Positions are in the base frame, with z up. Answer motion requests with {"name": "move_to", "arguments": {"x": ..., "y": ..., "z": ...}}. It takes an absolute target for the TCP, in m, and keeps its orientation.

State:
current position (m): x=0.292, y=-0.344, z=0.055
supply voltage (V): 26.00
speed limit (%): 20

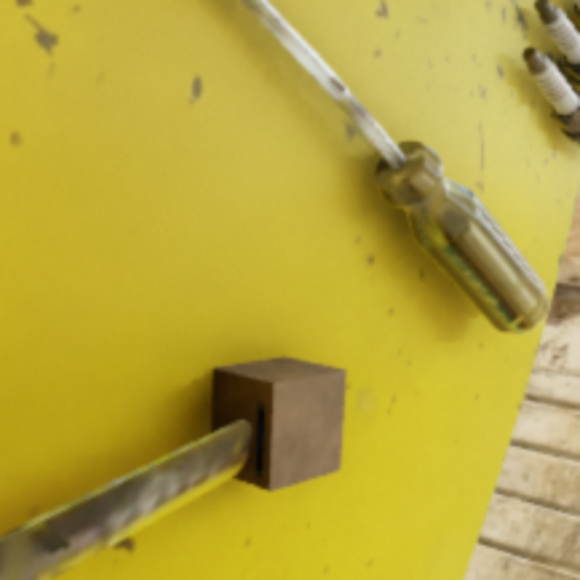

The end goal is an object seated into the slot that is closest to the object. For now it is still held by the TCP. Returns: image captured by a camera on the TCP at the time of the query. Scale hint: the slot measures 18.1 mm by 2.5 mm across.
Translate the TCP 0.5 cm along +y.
{"name": "move_to", "arguments": {"x": 0.292, "y": -0.339, "z": 0.055}}
